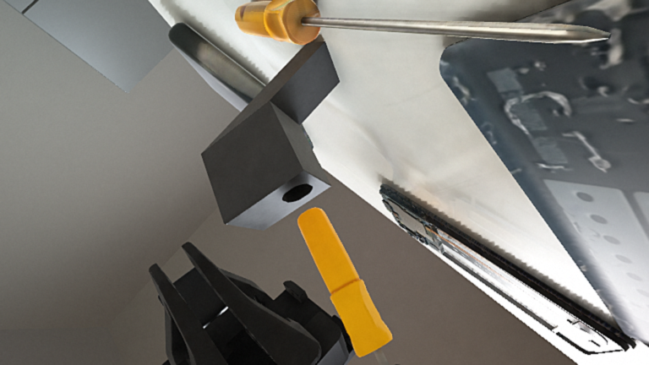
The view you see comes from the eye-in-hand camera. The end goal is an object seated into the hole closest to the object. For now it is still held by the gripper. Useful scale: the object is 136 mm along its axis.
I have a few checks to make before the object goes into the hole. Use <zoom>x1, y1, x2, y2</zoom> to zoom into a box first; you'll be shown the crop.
<zoom>210, 120, 390, 300</zoom>
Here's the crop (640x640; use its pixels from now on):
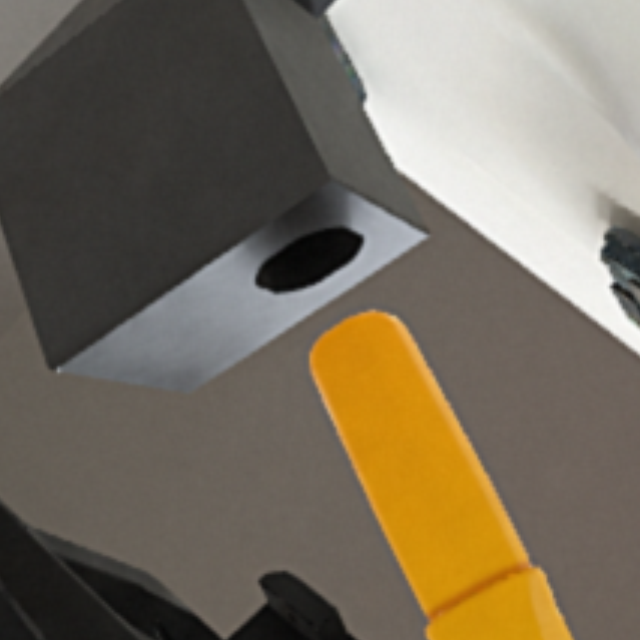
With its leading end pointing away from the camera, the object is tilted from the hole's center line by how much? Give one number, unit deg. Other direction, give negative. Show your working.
If it were straight, the object would be seen about 69° from end-on
It's seen about 70° from end-on
Its back end leans 70 - 69 = 1° away from the camera, so its leading end points toward the camera
Answer: -1
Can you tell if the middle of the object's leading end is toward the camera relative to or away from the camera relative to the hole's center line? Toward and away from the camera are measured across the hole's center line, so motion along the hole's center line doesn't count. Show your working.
Leading end at (349, 330), hole at (310, 261)
Gap along the axis ≈ 7.4 mm
Pushed straight in, it lands at (322, 274)
Its miss has a component of 17.5 px away from the camera
Scale that way ≈ 3.75 px/mm
Offset = 17.5 / 3.75 = 4.7 mm
Answer: Away
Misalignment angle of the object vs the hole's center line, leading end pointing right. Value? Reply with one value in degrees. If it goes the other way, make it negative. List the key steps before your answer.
Leading end at (349, 330)
30 mm back along its center line: (478, 588)
If it were straight, that would be at (471, 592)
The difference has a component of 8.2 px right
At about 10.28 px/mm, that's 8.2 / 10.28 = 0.8 mm
Its back end leans asin(0.8 / 30) = 2° that way, so its leading end points left
Answer: -2
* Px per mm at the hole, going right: 9.3
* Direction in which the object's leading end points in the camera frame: [-0.44, -0.80, 0.40]
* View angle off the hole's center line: 65°
